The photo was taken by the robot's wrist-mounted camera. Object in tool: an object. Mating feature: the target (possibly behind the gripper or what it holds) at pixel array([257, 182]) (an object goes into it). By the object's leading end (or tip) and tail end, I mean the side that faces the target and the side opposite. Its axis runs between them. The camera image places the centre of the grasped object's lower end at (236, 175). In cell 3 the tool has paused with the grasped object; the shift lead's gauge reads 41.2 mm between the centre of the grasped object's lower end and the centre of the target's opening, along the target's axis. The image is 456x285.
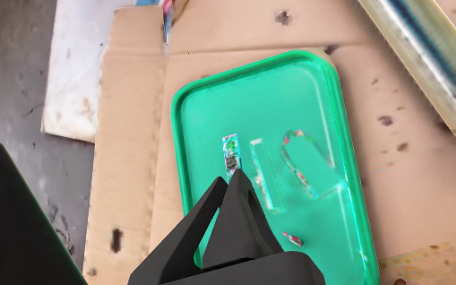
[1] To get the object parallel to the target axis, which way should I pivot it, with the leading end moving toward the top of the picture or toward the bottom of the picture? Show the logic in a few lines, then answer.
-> Leading end at (236, 175)
10 mm back along its center line: (229, 172)
If it were straight, that would be at (230, 177)
The difference has a component of 4.8 px toward the top of the picture
At about 1.65 px/mm, that's 4.8 / 1.65 = 2.9 mm
Its tail end leans asin(2.9 / 10) = 17° that way, so its leading end points toward the bottom of the picture
=> up
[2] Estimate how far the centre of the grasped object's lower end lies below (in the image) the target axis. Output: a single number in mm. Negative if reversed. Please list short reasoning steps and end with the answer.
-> Leading end at (236, 175), target at (257, 182)
Gap along the axis ≈ 41.2 mm
Pushed straight in, it lands at (255, 171)
Its miss has a component of 11.0 px toward the top of the picture
Scale that way ≈ 1.28 px/mm
Offset = 11.0 / 1.28 = 8.6 mm
=> -8.6
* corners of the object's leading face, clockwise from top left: (223, 139), (238, 133), (252, 219), (235, 222)
